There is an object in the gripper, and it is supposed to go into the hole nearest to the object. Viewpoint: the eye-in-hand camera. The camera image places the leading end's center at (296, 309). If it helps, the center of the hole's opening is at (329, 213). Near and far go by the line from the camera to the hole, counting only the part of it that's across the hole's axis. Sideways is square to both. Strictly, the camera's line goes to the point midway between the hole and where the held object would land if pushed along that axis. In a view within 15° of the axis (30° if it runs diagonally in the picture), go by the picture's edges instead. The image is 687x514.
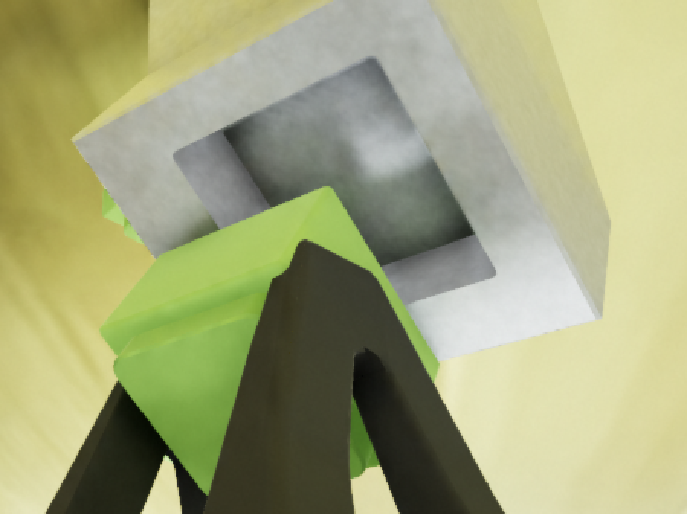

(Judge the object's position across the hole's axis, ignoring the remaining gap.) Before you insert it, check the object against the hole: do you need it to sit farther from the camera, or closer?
Closer

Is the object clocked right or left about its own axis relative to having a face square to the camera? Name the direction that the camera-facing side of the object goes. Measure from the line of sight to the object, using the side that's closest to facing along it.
Right

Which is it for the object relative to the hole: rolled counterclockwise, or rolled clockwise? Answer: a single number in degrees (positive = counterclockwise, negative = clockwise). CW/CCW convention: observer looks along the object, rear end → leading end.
0
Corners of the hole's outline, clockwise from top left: (169, 154), (374, 53), (499, 275), (293, 339)
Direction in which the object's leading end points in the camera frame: [0.34, -0.52, 0.78]
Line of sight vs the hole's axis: 35°
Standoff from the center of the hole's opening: 0.8 mm
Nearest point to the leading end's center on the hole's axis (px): (327, 215)
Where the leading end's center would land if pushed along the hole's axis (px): (297, 305)
